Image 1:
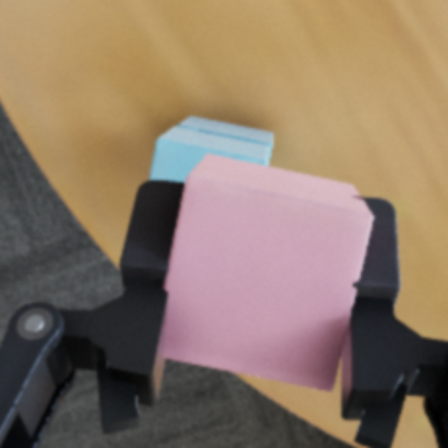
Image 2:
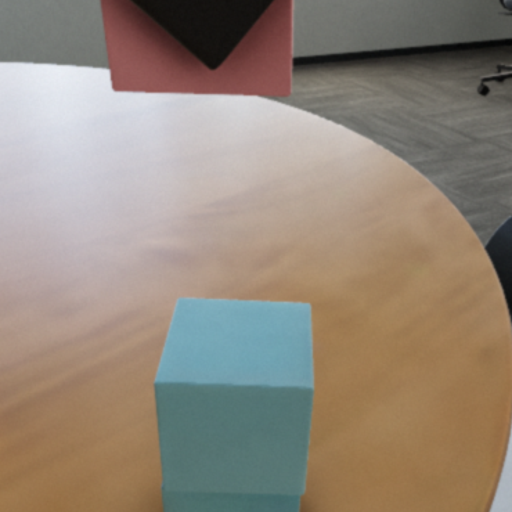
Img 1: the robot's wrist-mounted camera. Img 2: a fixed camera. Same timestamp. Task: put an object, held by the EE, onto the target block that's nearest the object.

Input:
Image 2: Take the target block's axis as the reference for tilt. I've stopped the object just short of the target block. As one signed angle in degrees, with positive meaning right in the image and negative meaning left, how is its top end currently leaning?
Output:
-2°
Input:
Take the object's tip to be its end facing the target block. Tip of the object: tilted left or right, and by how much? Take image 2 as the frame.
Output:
Right by 2°
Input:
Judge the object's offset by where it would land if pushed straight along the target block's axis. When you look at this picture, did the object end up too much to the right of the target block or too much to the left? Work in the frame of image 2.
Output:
left
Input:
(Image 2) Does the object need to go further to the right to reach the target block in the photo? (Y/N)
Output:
Y
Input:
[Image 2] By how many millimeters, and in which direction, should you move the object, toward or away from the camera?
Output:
18 mm toward the camera
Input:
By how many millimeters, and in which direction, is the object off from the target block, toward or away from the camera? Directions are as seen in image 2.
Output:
18 mm away from the camera
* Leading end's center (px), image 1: (264, 241)
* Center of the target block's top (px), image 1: (201, 203)
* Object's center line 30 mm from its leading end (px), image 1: (261, 285)
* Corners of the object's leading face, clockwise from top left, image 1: (206, 152), (354, 184), (321, 327), (175, 297)
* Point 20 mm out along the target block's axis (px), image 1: (191, 221)
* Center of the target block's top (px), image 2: (239, 338)
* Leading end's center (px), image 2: (211, 72)
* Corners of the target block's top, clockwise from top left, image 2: (176, 295), (311, 301), (315, 389), (152, 384)
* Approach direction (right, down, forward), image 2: [-0.06, 0.83, 0.55]
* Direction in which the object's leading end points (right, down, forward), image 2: [-0.03, 0.83, 0.55]
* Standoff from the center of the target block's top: 49 mm
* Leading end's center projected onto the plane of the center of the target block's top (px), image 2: (216, 292)
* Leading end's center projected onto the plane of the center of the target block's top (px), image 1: (268, 193)
